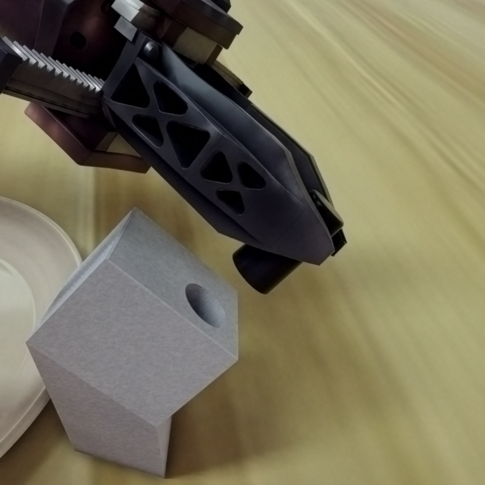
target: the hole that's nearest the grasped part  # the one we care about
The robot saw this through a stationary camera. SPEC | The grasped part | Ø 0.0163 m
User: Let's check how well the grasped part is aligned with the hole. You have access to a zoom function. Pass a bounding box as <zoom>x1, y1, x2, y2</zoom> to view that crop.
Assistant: <zoom>120, 210, 370, 460</zoom>
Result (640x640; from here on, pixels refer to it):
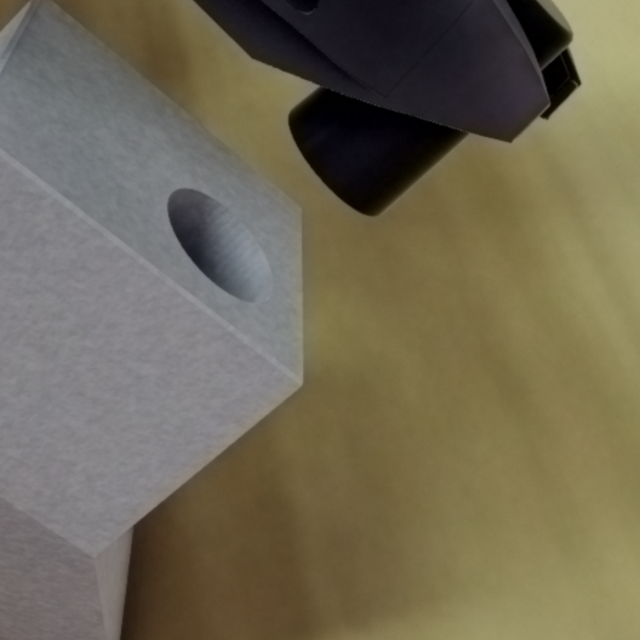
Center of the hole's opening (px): (221, 244)
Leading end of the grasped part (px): (335, 162)
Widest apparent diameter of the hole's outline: 143 px
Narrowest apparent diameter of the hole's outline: 62 px
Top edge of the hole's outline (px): (174, 190)
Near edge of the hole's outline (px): (196, 266)
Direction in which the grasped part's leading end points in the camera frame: [-0.71, 0.63, 0.30]
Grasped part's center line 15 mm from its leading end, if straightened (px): (428, 78)
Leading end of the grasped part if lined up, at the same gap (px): (326, 149)
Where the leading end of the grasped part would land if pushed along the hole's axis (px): (230, 256)
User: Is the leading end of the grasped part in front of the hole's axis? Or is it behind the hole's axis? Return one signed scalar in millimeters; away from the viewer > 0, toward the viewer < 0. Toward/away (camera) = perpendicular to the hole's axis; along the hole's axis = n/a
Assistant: -1
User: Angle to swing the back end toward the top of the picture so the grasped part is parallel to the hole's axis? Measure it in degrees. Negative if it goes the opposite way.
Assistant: 1
